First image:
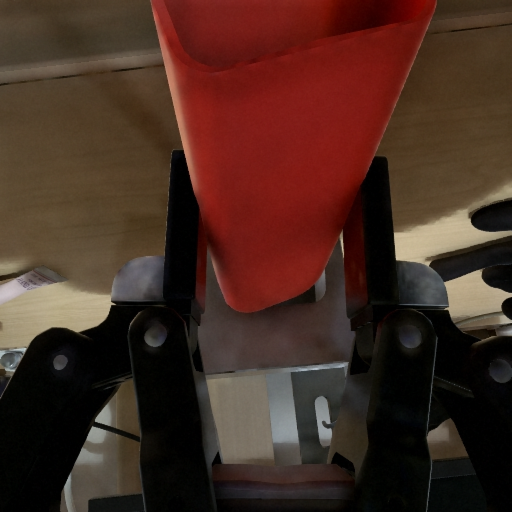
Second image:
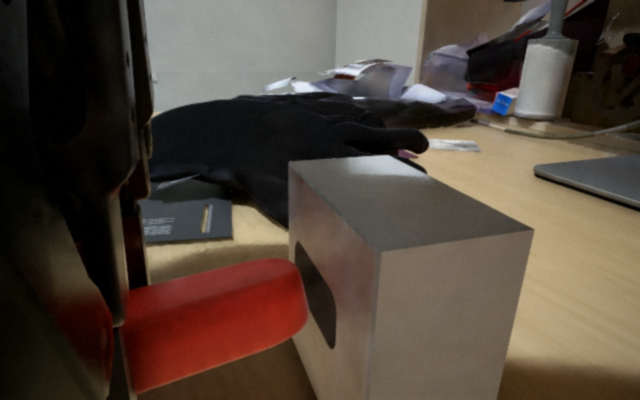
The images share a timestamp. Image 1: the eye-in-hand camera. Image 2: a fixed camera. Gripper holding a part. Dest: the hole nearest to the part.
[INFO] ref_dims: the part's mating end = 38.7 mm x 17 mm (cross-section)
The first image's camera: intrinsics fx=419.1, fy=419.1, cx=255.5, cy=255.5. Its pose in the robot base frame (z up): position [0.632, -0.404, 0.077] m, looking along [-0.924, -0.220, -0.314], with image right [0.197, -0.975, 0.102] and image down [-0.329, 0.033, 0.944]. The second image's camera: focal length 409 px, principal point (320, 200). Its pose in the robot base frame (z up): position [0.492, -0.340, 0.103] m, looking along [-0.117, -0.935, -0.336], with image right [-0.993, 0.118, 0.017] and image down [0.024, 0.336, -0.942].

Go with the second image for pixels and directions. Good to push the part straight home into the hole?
No. Tilt the part's back end 7° toward the top of the picture and 7° to the near side, pivoting on its leading end. Twist it 17° clockwise, as seen from its back end. Move the part 1.1 mm toward the bottom of the picture and 3.8 mm to the far side. Then guide it straight in.
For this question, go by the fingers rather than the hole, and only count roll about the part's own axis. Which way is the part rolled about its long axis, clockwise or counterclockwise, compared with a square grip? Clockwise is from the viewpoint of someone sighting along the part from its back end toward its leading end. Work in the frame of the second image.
counterclockwise
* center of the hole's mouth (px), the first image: (274, 282)
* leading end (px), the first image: (269, 288)
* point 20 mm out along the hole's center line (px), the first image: (276, 267)
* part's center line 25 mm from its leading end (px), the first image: (272, 257)
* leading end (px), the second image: (301, 286)
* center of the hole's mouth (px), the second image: (312, 288)
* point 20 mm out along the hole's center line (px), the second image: (245, 300)
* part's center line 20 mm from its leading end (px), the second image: (232, 306)
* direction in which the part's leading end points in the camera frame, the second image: [0.95, -0.23, 0.22]
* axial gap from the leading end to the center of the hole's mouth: 4.0 mm
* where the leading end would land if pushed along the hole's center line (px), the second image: (315, 284)
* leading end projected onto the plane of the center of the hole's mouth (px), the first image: (269, 291)
